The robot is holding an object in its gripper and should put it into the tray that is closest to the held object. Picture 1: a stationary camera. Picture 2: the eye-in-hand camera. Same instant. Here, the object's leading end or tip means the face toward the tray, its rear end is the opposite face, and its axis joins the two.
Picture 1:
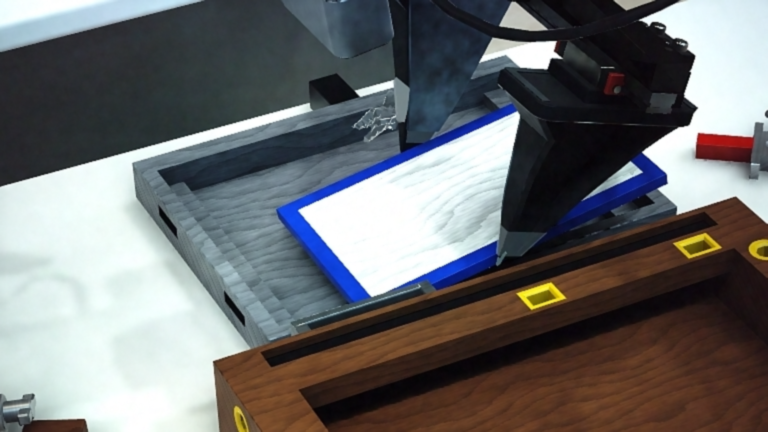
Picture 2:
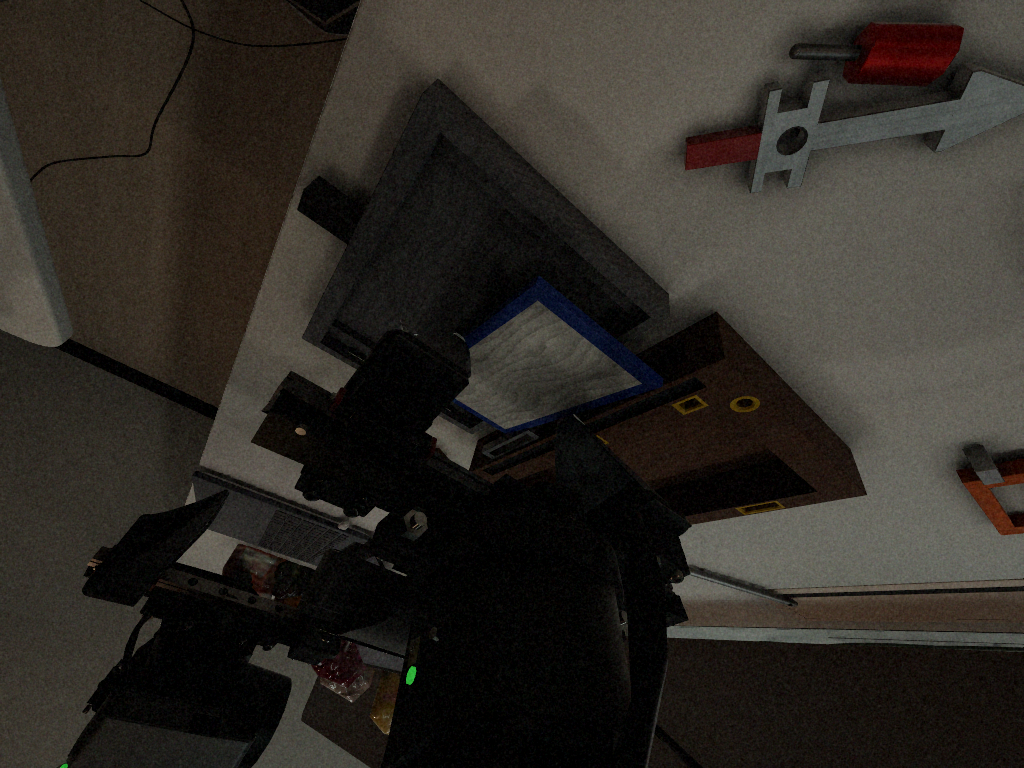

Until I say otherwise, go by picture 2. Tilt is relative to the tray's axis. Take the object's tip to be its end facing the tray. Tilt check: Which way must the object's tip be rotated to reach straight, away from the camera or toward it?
The tip must be rotated 8° away from the camera.

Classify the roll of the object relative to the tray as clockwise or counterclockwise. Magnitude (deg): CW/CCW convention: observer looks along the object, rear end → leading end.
clockwise, 1°

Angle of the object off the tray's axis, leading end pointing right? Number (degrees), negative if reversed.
4

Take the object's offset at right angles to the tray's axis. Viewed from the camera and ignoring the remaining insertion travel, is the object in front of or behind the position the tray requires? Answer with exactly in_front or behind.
behind

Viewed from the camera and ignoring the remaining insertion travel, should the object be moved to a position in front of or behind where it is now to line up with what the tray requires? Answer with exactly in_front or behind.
in_front
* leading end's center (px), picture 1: (470, 202)
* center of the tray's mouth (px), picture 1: (401, 186)
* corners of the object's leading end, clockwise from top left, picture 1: (278, 219), (562, 91), (668, 184), (367, 326)
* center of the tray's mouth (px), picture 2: (460, 331)
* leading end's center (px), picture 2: (520, 373)
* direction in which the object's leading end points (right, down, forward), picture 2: [0.30, -0.81, 0.50]
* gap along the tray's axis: 10 mm
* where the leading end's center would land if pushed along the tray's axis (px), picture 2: (523, 359)
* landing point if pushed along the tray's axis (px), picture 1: (470, 226)

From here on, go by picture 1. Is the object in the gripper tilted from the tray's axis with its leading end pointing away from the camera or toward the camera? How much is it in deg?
away, 4°

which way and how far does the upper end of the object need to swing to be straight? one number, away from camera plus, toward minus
+4°
